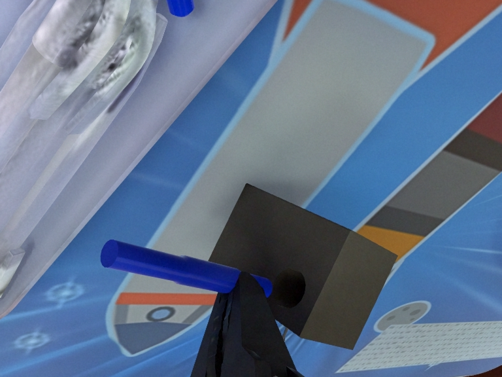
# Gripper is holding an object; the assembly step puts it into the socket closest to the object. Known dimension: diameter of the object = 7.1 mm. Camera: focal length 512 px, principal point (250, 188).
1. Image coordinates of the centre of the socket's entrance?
(288, 288)

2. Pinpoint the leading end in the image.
(266, 288)

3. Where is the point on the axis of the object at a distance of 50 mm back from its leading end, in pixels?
(131, 258)

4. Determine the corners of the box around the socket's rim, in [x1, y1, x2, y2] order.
[272, 268, 305, 308]

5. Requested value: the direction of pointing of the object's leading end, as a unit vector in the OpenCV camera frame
[0.63, 0.28, 0.73]

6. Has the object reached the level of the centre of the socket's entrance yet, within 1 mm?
No

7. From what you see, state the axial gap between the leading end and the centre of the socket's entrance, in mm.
10.3 mm

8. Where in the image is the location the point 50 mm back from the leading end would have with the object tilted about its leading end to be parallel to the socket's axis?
(129, 244)

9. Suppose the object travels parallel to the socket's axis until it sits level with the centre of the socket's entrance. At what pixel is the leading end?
(287, 295)

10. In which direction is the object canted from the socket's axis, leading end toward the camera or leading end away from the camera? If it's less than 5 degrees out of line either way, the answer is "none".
none
